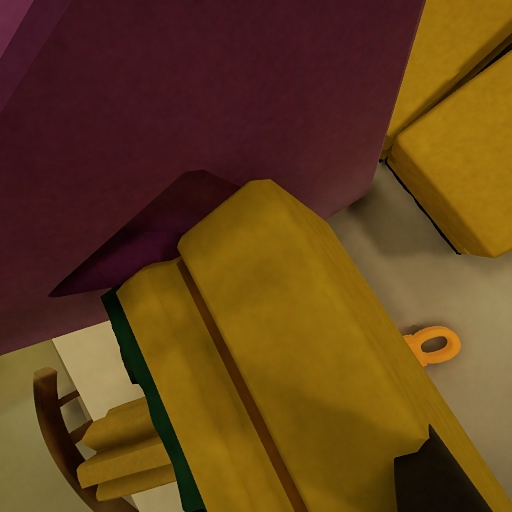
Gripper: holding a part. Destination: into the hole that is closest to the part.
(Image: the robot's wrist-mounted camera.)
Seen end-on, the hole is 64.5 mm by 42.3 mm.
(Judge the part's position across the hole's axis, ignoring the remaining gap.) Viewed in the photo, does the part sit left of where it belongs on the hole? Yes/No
No

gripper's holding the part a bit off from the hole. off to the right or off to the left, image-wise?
to the right

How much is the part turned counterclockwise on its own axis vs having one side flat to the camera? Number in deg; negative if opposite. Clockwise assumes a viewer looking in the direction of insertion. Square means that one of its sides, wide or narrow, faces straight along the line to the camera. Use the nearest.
22

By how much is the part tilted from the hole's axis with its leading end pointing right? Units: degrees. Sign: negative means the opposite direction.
1

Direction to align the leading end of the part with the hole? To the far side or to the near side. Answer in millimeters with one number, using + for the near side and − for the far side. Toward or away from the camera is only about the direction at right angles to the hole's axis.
-1

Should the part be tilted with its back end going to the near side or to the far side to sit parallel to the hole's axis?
Far side
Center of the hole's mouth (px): (207, 242)
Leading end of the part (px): (244, 246)
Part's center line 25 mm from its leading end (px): (289, 326)
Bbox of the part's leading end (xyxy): [96, 162, 324, 294]
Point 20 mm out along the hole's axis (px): (241, 304)
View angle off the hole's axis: 74°
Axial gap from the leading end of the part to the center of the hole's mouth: 6 mm
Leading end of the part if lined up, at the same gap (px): (217, 261)
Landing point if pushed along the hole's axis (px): (233, 227)
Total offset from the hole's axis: 9 mm
